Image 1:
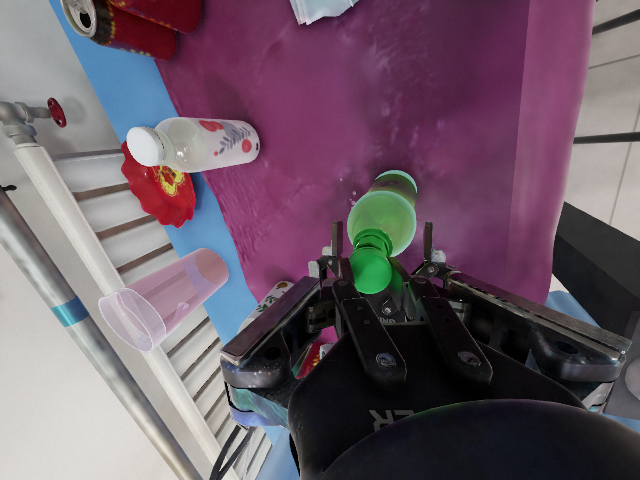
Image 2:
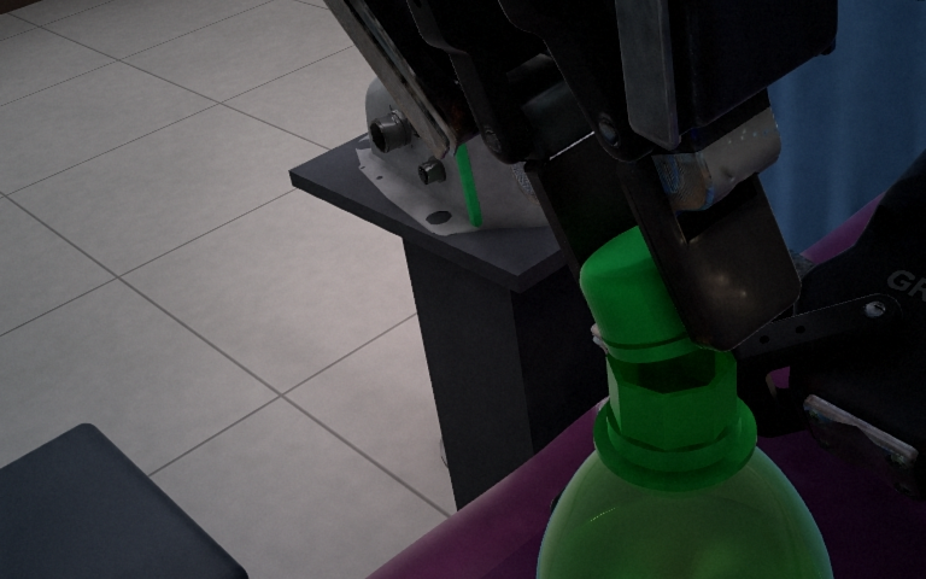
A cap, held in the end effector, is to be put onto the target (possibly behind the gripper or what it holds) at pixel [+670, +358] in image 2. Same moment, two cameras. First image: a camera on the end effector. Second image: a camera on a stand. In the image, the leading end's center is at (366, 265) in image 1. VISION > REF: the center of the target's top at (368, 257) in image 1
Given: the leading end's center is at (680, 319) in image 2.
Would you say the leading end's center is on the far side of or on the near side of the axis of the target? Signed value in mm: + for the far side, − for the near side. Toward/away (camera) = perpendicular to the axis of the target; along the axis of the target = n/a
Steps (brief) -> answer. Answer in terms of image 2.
Image 2: leading end at (680, 319), target at (670, 358)
Image 1: leading end at (366, 265), target at (368, 257)
Let g be the gap along the axis, d the offset away from image 2's camera, and s the offset to the right in image 2
s ≈ 2.2 mm
In image 2 it looks 7.1 mm out along the axis: 0.79 g + 0.61 d = 7.1
In image 1 it looks 1.2 mm across the axis (right is positive): 0.92 d - 0.4 s = 1.2
Solving: g = 7.2 mm, d = 2.3 mm
Answer: 2.3

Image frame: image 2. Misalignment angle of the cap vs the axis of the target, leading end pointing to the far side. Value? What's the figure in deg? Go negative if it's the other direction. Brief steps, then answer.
If it were straight, the cap would be seen about 55° from end-on
It's seen about 66° from end-on
Its tail end leans 66 - 55 = 11° to the far side, so its leading end points to the near side
Answer: -11

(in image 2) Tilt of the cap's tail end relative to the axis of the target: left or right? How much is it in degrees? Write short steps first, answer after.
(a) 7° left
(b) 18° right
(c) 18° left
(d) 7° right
Leading end at (680, 319)
10 mm back along its center line: (661, 274)
If it were straight, that would be at (678, 275)
The difference has a component of 17.1 px left
At about 5.52 px/mm, that's 17.1 / 5.52 = 3.1 mm
Its tail end leans asin(3.1 / 10) = 18° that way, so its leading end points right
Answer: c
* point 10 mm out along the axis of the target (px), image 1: (365, 263)
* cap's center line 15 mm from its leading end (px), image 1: (370, 275)
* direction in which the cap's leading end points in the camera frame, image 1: [0.03, -0.31, 0.95]
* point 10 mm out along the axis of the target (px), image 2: (668, 315)
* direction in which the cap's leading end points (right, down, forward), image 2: [0.41, 0.86, 0.31]
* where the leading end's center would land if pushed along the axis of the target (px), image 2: (681, 350)
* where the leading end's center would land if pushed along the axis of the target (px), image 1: (368, 260)
